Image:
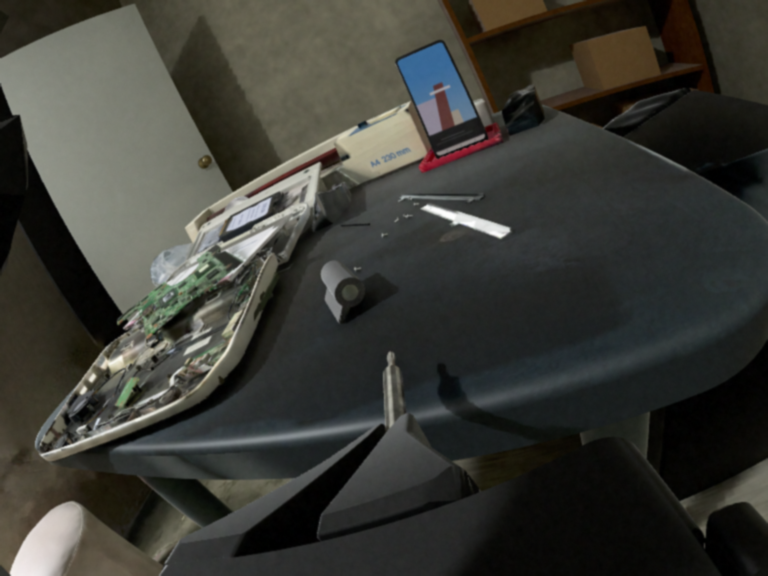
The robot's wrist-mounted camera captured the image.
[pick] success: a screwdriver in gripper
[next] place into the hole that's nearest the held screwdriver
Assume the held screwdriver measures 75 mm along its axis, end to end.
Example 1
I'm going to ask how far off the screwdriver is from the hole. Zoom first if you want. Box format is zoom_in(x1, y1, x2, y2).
zoom_in(280, 260, 450, 430)
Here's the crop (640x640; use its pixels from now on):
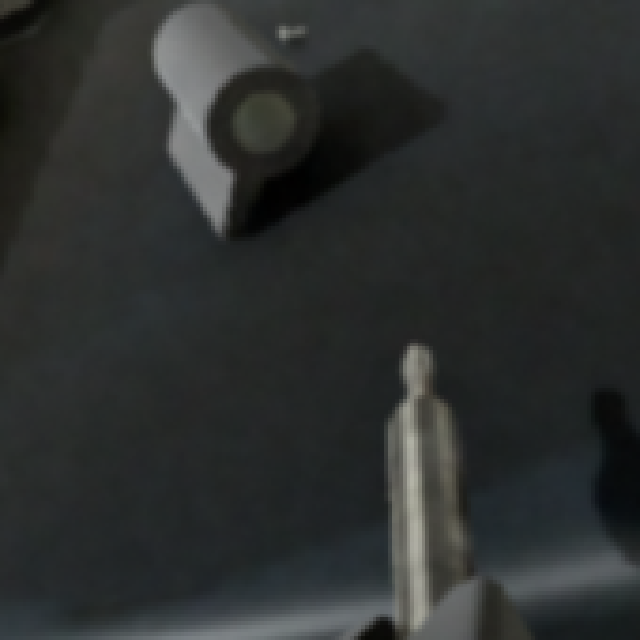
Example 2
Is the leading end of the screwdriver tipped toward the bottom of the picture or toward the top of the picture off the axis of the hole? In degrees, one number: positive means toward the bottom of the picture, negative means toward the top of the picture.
-5
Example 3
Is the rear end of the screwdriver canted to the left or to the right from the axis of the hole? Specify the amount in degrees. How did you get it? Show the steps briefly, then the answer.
Leading end at (416, 348)
30 mm back along its center line: (430, 518)
If it were straight, that would be at (526, 484)
The difference has a component of 91.3 px to the left
At about 10.32 px/mm, that's 91.3 / 10.32 = 8.8 mm
Its rear end leans asin(8.8 / 30) = 17° that way, so its leading end points to the right
So: left, 17°
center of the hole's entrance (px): (263, 122)
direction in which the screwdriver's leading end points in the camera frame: [-0.03, -0.38, 0.93]
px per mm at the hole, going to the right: 6.1
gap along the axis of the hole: 82.6 mm
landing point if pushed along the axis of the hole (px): (240, 127)
